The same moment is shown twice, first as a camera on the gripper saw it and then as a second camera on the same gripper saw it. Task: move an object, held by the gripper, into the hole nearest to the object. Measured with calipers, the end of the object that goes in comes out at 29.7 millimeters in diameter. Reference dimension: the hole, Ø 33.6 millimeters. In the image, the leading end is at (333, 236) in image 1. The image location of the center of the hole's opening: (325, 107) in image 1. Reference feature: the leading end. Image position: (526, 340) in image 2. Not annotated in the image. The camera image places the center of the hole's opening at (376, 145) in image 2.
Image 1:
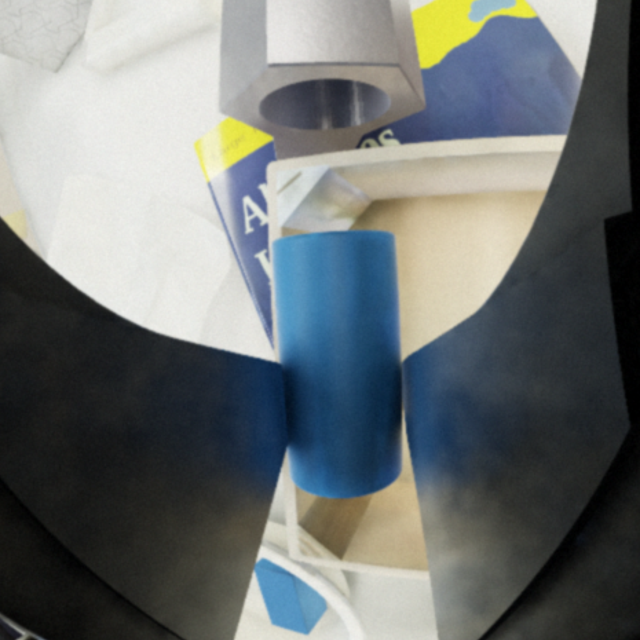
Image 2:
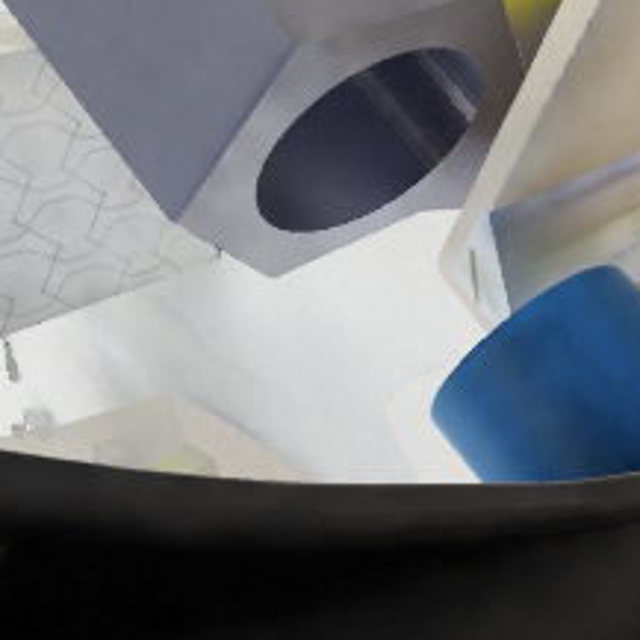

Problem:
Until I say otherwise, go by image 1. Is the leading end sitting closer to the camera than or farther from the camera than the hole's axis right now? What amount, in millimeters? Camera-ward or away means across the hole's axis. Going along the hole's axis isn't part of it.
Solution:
2 mm closer

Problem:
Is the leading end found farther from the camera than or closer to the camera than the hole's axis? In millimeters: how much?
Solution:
2 mm closer

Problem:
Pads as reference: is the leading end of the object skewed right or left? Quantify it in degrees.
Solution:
0°
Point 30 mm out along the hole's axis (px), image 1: (332, 223)
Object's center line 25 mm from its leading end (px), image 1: (339, 341)
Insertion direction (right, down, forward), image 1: [-0.05, -1.00, -0.02]
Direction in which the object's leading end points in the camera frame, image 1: [-0.06, -1.00, -0.02]
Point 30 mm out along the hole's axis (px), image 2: (518, 318)
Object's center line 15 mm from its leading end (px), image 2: (603, 433)
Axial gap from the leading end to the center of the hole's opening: 33 mm
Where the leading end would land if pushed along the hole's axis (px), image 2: (366, 145)
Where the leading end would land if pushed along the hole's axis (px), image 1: (325, 105)
